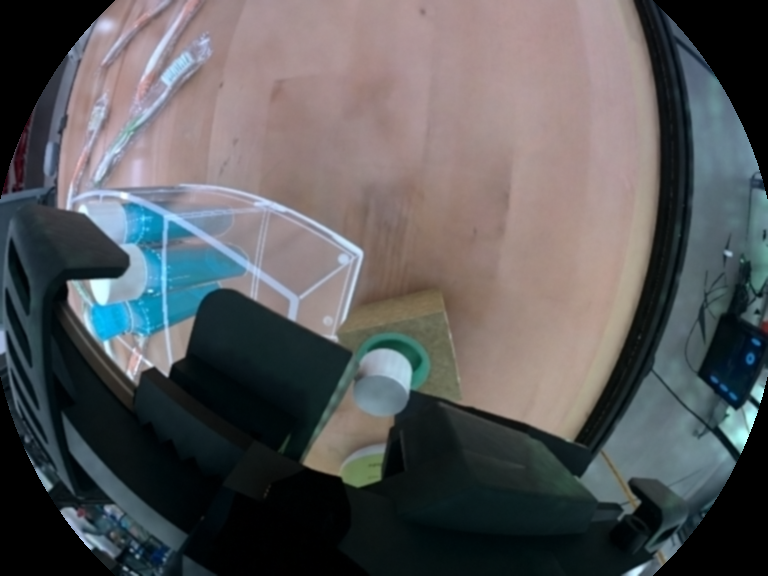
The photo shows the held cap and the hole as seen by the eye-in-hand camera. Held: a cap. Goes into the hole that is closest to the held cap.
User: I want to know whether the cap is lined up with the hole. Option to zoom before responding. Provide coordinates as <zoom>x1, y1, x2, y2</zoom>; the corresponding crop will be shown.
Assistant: <zoom>320, 280, 460, 420</zoom>
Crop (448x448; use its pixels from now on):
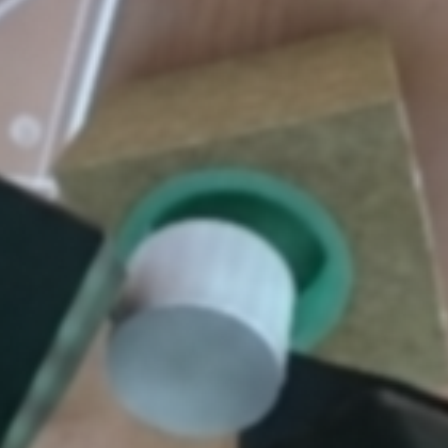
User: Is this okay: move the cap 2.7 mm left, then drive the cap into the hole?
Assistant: Not yet. That move goes the wrong way. Move the cap 2.7 mm right. Then slide it straight in.
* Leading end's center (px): [209, 290]
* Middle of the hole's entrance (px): [231, 275]
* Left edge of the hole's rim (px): [136, 253]
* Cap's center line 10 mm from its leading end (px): [199, 334]
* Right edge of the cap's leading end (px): [291, 306]
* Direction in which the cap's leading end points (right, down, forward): [0.12, -0.31, 0.94]
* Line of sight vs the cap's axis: 36°
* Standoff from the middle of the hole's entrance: 7.6 mm
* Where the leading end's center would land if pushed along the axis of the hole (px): [216, 261]
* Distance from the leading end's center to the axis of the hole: 3.2 mm
